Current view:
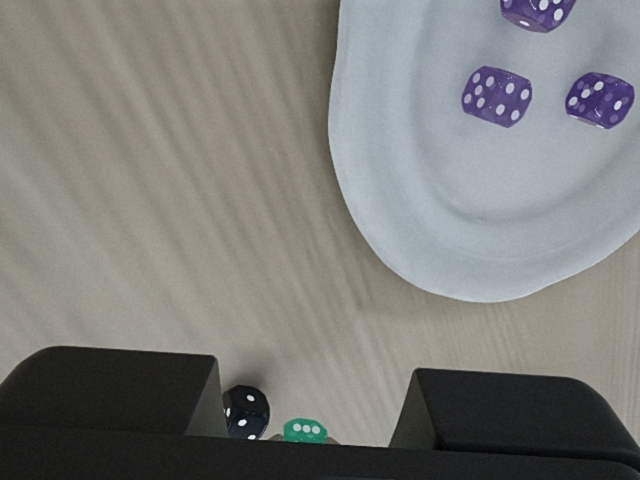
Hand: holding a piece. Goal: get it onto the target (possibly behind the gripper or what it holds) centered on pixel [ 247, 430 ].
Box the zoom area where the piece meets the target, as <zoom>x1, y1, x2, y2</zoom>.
<zoom>200, 270, 410, 480</zoom>
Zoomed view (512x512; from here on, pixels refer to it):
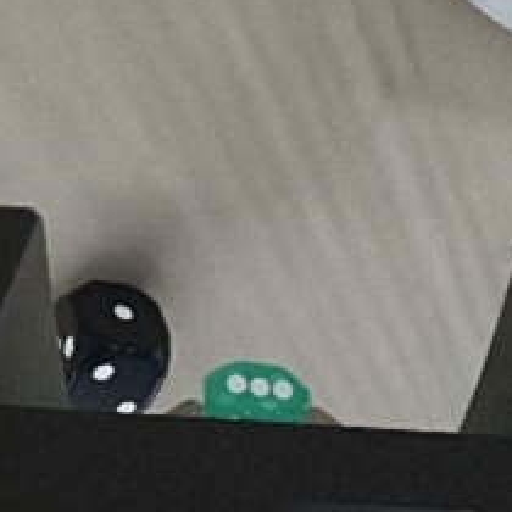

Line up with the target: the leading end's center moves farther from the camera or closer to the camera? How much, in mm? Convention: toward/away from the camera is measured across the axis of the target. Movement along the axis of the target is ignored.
5 mm closer

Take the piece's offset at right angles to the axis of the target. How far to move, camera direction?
5 mm toward the camera.

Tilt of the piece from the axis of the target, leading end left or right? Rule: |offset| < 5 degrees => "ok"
right

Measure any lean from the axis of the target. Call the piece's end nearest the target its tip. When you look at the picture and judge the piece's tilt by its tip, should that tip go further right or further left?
The tip should go further left.
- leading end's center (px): (252, 388)
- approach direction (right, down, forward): [-0.36, -0.44, 0.82]
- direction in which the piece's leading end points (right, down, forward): [0.03, -0.59, 0.81]
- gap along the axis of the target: 4 mm
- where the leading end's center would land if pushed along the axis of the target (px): (241, 364)
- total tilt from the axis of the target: 23.8 degrees
